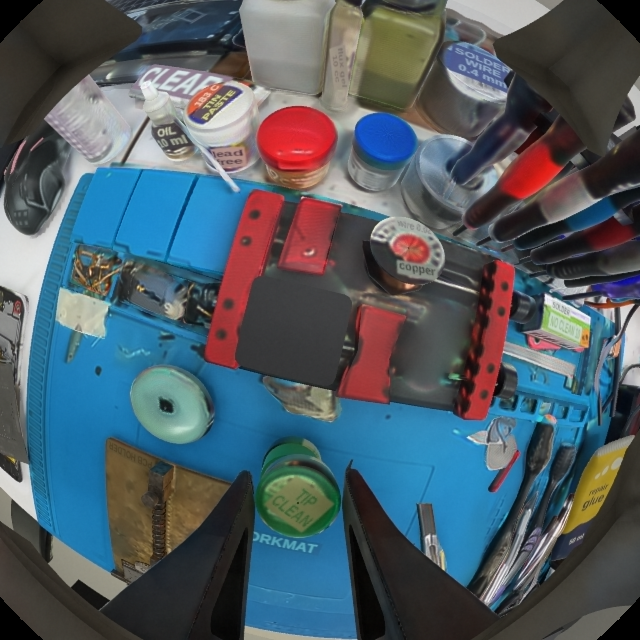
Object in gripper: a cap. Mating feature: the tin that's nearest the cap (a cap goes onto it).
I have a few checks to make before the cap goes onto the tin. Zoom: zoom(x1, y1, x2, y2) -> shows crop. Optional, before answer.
zoom(240, 410, 380, 550)
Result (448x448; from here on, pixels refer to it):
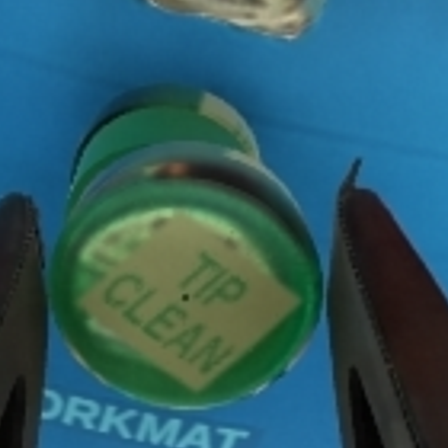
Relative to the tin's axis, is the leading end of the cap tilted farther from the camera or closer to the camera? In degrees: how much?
13.9° farther
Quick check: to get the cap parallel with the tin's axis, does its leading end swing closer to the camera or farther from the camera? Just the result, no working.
closer
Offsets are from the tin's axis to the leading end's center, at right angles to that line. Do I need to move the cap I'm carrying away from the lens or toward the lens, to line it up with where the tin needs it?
I need to move it away from the lens.
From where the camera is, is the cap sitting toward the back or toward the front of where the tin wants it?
front
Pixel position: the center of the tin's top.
[162, 230]
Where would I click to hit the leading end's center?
[188, 254]
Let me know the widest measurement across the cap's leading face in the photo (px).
243
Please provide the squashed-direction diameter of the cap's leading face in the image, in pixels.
219
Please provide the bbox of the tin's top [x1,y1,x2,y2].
[64, 143, 261, 309]
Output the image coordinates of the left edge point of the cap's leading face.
[66, 241]
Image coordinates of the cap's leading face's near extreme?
[197, 140]
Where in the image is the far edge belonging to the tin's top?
[156, 309]
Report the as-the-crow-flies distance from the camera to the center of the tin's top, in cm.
13.0 cm
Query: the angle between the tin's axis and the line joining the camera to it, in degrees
28.7
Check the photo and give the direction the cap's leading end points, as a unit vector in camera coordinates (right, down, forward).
[-0.05, 0.30, 0.95]
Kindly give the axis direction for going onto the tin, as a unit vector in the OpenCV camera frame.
[-0.04, 0.06, 1.00]
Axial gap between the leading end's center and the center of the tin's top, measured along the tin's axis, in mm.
10.1 mm
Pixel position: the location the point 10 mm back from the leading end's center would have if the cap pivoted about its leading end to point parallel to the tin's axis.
[186, 296]
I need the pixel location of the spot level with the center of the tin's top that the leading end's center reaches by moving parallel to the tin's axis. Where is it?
[189, 218]
